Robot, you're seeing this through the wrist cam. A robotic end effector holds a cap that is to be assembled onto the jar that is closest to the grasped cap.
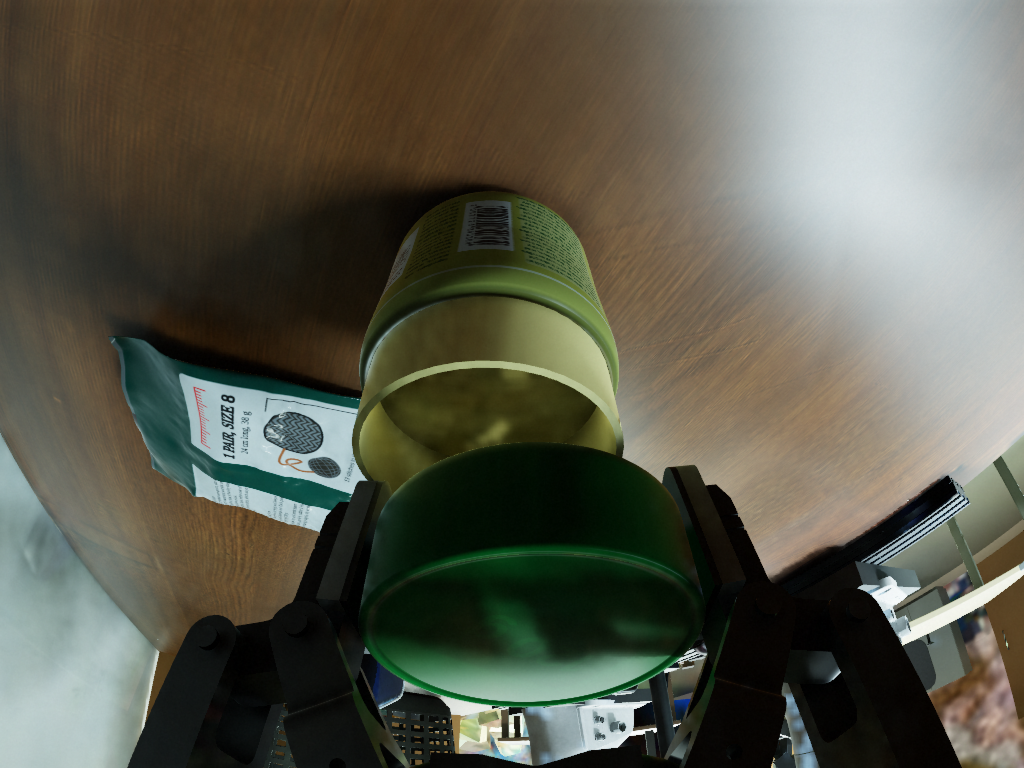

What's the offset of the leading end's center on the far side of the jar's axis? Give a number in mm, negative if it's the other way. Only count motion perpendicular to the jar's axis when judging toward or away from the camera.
+11.1

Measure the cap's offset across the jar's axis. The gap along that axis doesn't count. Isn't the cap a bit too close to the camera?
No

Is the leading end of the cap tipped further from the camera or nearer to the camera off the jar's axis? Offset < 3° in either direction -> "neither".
Further

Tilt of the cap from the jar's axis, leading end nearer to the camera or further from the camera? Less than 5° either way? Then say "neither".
Further

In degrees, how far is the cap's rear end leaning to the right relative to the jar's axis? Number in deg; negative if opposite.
-1

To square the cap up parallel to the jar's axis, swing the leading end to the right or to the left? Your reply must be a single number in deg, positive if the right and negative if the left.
-1

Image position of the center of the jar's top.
(487, 462)

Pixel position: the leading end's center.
(529, 561)

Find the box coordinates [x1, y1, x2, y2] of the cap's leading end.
[375, 441, 682, 634]

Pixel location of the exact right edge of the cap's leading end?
(678, 553)

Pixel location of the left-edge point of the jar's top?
(354, 462)

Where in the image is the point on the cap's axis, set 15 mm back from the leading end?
(532, 618)

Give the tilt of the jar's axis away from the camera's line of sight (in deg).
54

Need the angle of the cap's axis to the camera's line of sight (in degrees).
53

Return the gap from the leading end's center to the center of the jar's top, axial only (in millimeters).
19.5

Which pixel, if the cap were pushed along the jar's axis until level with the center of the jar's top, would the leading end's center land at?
(526, 488)

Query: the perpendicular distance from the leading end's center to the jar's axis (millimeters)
14.3
